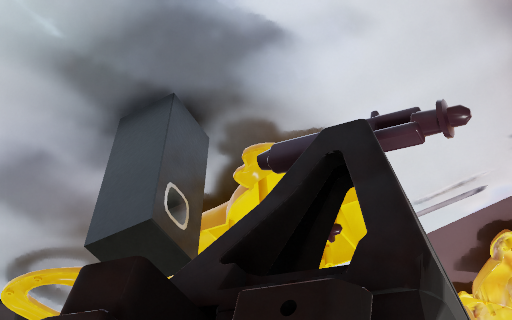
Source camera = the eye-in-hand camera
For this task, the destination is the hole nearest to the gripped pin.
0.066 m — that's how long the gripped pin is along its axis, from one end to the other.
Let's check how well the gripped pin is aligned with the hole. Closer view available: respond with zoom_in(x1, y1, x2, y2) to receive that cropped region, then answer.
zoom_in(120, 90, 320, 290)
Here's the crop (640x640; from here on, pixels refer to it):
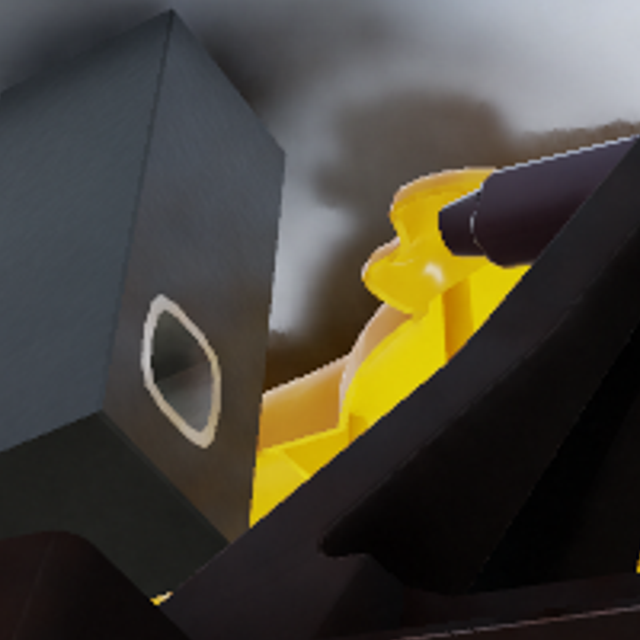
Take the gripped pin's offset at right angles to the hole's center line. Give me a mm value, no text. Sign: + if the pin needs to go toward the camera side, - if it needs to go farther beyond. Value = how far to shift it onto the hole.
-4
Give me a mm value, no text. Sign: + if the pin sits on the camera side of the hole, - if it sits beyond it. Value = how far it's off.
4
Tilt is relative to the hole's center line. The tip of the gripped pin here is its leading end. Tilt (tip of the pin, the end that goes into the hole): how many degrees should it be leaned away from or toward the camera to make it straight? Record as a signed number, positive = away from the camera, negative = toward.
-11°
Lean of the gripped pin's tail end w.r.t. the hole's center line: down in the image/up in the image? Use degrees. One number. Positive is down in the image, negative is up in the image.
8
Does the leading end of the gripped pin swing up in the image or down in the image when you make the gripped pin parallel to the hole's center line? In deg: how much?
8° down
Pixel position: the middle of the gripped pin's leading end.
(451, 232)
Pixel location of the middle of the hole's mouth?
(182, 370)
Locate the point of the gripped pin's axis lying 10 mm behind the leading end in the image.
(538, 211)
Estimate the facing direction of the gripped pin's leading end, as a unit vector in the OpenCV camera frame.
[-0.85, 0.20, 0.49]
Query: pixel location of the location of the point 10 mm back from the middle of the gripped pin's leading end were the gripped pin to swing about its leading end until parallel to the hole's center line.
(540, 194)
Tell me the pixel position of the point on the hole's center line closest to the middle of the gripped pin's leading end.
(471, 250)
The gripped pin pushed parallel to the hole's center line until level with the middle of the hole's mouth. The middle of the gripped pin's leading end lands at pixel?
(159, 354)
